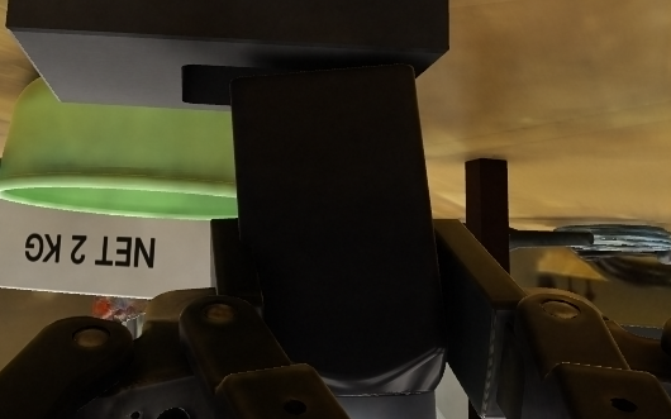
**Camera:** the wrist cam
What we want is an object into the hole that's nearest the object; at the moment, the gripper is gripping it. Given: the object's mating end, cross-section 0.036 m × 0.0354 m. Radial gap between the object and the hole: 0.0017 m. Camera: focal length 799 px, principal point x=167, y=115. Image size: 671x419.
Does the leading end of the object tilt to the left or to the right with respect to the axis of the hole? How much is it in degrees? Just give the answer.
5.0 deg left

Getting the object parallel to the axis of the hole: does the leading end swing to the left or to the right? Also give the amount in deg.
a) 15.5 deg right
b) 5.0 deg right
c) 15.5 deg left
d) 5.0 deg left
b

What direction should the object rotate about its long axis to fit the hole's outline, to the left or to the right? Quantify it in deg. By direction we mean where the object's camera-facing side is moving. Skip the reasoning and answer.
10.9 deg right

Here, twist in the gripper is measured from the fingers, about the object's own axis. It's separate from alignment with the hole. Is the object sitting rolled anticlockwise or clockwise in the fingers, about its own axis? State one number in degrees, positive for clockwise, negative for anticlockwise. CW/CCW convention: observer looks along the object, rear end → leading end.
-11.1

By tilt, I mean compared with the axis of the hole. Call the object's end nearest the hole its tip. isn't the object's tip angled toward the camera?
no

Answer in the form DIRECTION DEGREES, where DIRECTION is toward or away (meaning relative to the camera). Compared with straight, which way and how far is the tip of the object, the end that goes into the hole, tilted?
away 3.0

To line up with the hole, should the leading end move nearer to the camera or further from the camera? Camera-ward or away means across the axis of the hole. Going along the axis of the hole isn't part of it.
Further

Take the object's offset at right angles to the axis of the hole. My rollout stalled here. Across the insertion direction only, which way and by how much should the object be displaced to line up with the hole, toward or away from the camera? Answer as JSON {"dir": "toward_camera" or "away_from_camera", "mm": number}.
{"dir": "away_from_camera", "mm": 14.3}
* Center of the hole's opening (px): x=265, y=89
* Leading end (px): x=321, y=94
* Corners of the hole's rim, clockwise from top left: x=181, y=63, x=368, y=73, x=334, y=111, x=182, y=103
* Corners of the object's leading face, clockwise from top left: x=227, y=76, x=414, y=61, x=402, y=109, x=248, y=120
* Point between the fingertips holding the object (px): x=329, y=261
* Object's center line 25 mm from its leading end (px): x=329, y=211
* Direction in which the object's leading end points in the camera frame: [-0.02, -0.97, 0.26]
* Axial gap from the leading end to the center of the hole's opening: 4.2 mm
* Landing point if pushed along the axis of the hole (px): x=321, y=75
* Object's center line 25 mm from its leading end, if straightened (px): x=318, y=212
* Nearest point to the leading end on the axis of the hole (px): x=265, y=107
